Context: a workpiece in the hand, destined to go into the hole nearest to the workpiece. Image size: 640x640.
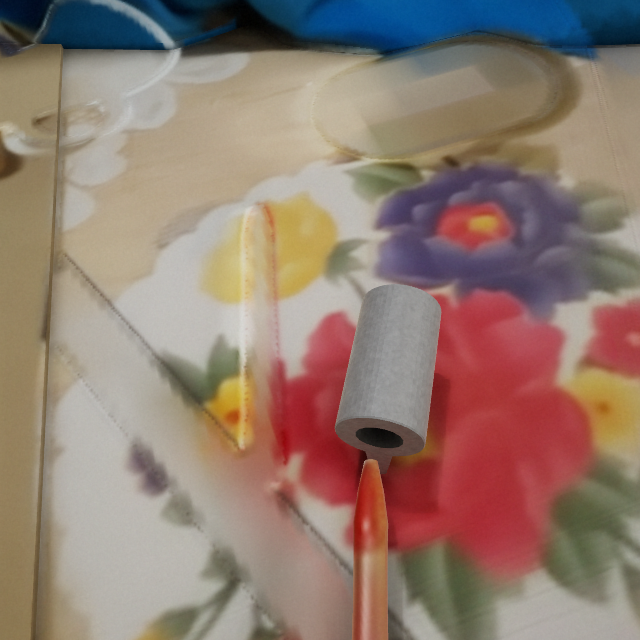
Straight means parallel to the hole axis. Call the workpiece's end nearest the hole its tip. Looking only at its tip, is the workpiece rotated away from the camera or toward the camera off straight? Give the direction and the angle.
Away from the camera, 2°
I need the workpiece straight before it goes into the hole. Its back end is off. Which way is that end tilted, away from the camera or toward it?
Toward the camera.
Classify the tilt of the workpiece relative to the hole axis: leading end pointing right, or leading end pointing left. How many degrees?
9 degrees left
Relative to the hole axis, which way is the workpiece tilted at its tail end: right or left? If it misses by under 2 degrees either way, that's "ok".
Right
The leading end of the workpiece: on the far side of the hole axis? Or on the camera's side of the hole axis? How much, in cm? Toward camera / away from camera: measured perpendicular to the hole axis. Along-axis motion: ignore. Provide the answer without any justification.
0.4 cm to the far side
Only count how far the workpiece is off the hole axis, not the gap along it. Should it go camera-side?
Yes.
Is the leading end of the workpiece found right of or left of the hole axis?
Left
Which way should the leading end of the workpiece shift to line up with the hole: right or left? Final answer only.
Right
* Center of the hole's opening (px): (379, 438)
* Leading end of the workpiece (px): (370, 461)
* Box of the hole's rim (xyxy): [355, 427, 403, 448]
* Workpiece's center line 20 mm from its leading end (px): (370, 524)
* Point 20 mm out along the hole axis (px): (368, 499)
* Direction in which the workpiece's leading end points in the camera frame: [0.06, -0.81, 0.58]
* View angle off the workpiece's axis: 69 degrees
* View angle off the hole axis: 68 degrees
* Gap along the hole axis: 0.7 cm
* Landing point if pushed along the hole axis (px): (374, 442)
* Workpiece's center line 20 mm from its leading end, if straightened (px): (360, 524)
